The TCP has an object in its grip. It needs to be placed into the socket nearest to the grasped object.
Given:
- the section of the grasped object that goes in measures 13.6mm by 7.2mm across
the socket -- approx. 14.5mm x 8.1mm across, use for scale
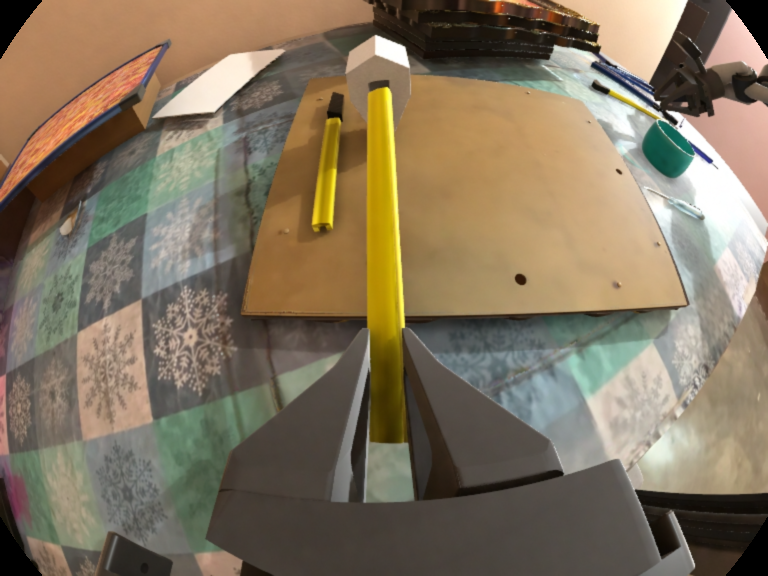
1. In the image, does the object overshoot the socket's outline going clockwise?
No.
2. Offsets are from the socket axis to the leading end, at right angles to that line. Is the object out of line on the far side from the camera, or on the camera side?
On the camera side, 8.3 mm.
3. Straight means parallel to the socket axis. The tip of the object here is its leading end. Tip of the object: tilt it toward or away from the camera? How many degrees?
Away, 9.0°
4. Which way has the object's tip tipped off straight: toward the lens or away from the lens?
Toward the lens, by 9.0°.
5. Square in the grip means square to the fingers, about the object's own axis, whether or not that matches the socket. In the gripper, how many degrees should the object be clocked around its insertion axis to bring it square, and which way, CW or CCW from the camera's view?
21.9° CW
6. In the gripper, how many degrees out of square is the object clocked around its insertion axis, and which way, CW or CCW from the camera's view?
21.9° CCW
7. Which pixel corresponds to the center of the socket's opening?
[379, 85]
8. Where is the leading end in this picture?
[379, 93]
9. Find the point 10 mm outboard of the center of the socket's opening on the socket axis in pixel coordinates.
[379, 92]
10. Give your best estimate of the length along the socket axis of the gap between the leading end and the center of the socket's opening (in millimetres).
26.8 mm
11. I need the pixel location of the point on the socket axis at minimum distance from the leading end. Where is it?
[379, 104]
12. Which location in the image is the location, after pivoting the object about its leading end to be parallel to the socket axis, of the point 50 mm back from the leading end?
[380, 141]
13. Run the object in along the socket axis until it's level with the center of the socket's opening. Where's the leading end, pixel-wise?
[378, 75]
